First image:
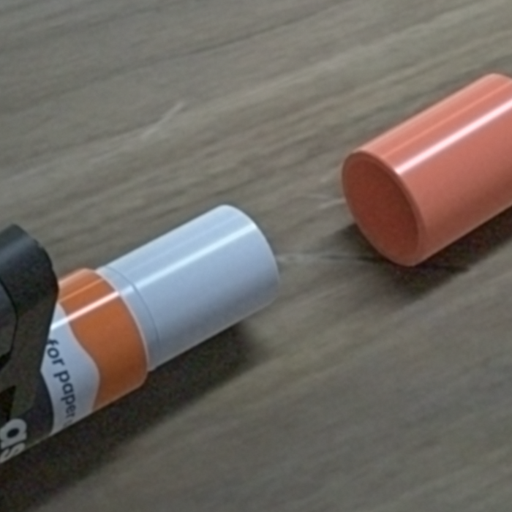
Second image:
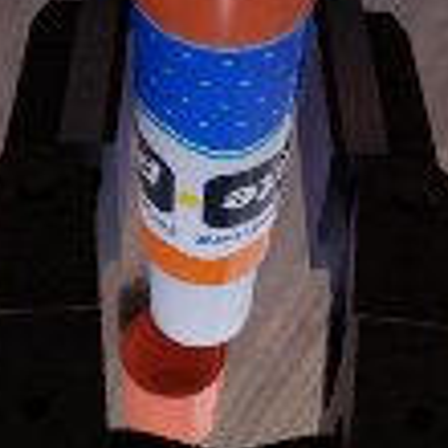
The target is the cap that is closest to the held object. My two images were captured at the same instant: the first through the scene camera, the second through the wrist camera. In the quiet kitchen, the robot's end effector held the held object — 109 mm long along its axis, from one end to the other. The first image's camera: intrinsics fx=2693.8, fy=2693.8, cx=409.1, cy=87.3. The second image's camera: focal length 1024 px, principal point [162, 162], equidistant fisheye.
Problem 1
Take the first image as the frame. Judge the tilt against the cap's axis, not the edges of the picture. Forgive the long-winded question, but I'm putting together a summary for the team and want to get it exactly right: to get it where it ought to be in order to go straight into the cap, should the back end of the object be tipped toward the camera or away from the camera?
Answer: Away
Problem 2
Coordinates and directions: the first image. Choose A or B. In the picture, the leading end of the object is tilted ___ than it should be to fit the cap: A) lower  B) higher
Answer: A
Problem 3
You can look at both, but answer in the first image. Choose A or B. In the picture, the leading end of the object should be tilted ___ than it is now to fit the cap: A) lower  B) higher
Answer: B
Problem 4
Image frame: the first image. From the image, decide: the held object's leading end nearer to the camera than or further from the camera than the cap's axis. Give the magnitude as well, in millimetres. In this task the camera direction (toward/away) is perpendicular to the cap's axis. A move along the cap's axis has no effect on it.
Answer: further, 1 mm
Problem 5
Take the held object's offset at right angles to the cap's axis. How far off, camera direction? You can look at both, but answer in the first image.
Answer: 1 mm too far from the camera.
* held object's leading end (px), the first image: [244, 254]
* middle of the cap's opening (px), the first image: [382, 208]
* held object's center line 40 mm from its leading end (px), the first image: [71, 347]
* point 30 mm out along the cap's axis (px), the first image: [261, 280]
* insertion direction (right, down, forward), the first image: [0.75, -0.43, 0.50]
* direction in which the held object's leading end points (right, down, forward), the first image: [0.75, -0.38, 0.54]
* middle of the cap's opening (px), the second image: [173, 349]
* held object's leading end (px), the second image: [200, 301]
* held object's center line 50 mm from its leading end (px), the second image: [210, 172]
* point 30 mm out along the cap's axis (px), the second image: [175, 287]
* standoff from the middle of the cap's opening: 30 mm
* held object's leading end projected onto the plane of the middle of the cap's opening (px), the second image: [195, 360]
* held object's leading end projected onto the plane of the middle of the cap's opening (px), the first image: [364, 184]
